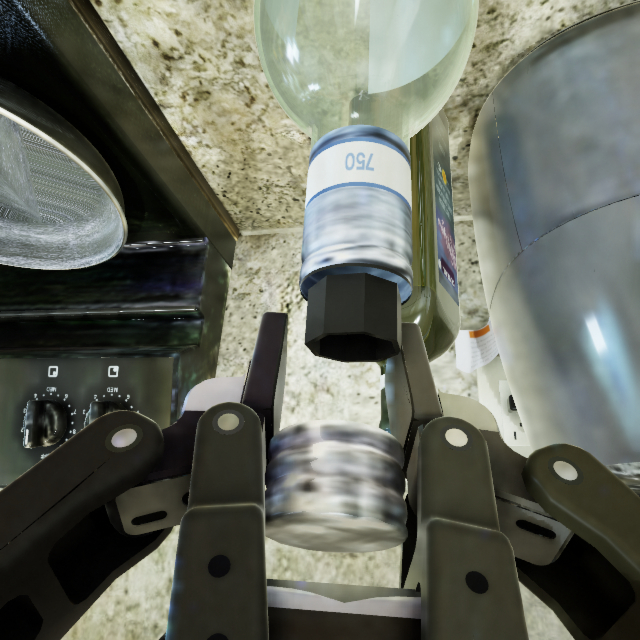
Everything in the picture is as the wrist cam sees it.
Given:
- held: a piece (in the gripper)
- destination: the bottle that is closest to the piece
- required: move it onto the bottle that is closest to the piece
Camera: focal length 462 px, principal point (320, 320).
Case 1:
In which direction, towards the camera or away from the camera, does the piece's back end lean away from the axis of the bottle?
towards
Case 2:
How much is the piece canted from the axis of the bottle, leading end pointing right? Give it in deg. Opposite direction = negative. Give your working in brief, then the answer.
Leading end at (336, 448)
10 mm back along its center line: (334, 494)
If it were straight, that would be at (334, 496)
The difference has a component of 0.2 px right
At about 4.76 px/mm, that's 0.2 / 4.76 = 0.0 mm
Its back end leans asin(0.0 / 10) = 0° that way
Answer: 0
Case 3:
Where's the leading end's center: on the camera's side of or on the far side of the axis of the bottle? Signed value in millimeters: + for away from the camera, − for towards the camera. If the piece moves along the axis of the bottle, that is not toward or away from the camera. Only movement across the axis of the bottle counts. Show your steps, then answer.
Leading end at (336, 448), bottle at (353, 348)
Gap along the axis ≈ 24.5 mm
Pushed straight on, it lands at (340, 343)
Its miss has a component of 4.1 px towards the camera
Scale that way ≈ 1.35 px/mm
Offset = 4.1 / 1.35 = 3.0 mm
Answer: -3.0
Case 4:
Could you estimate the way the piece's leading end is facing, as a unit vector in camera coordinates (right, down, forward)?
[0.06, -0.79, 0.62]
